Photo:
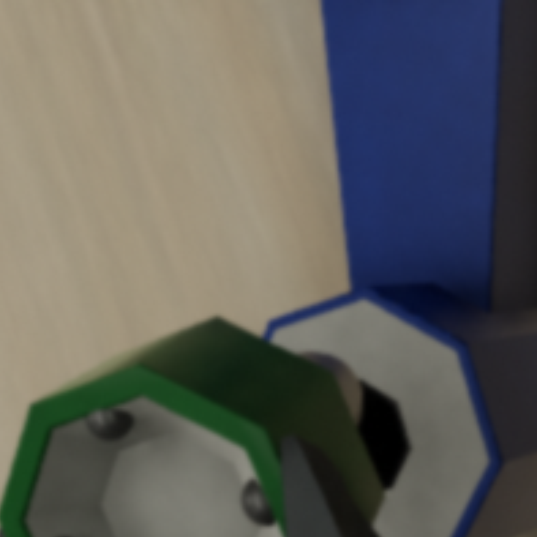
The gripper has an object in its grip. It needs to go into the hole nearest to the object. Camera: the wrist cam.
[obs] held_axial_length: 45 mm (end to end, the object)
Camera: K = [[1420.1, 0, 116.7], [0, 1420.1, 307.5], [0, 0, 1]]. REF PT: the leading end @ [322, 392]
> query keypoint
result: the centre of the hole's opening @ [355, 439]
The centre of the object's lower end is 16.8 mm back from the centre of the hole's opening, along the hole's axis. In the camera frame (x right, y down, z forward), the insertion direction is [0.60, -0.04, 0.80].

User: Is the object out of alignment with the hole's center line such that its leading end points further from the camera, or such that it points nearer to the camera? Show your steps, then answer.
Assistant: Leading end at [322, 392]
30 mm back along its center line: [218, 482]
If it were straight, that would be at [175, 419]
The difference has a component of 23.3 px nearer to the camera
At about 8.43 px/mm, that's 23.3 / 8.43 = 2.8 mm
Its back end leans asin(2.8 / 30) = 5° that way, so its leading end points further from the camera
So: further

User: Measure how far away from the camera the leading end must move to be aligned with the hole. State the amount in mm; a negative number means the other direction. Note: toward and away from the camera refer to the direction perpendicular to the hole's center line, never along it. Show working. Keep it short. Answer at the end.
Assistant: Leading end at [322, 392], hole at [355, 439]
Gap along the axis ≈ 16.8 mm
Pushed straight in, it lands at [387, 381]
Its miss has a component of 45.0 px nearer to the camera
Scale that way ≈ 7.15 px/mm
Offset = 45.0 / 7.15 = 6.3 mm
So: 6.3

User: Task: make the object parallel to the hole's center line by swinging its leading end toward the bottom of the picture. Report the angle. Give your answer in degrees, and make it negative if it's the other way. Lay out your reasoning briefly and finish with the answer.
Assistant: Leading end at [322, 392]
30 mm back along its center line: [218, 482]
If it were straight, that would be at [175, 419]
The difference has a component of 70.3 px toward the bottom of the picture
At about 10.28 px/mm, that's 70.3 / 10.28 = 6.8 mm
Its back end leans asin(6.8 / 30) = 13° that way, so its leading end points toward the top of the picture
So: 13

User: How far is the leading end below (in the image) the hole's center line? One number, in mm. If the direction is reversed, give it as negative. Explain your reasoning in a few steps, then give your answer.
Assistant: Leading end at [322, 392], hole at [355, 439]
Gap along the axis ≈ 16.8 mm
Pushed straight in, it lands at [387, 381]
Its miss has a component of 50.0 px toward the top of the picture
Scale that way ≈ 8.0 px/mm
Offset = 50.0 / 8.0 = 6.2 mm
So: -6.2

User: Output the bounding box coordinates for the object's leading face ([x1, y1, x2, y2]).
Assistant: [280, 348, 366, 436]

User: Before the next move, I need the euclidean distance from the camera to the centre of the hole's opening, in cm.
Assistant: 18.3 cm

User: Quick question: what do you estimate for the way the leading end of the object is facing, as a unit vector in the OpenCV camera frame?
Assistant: [0.46, -0.24, 0.85]
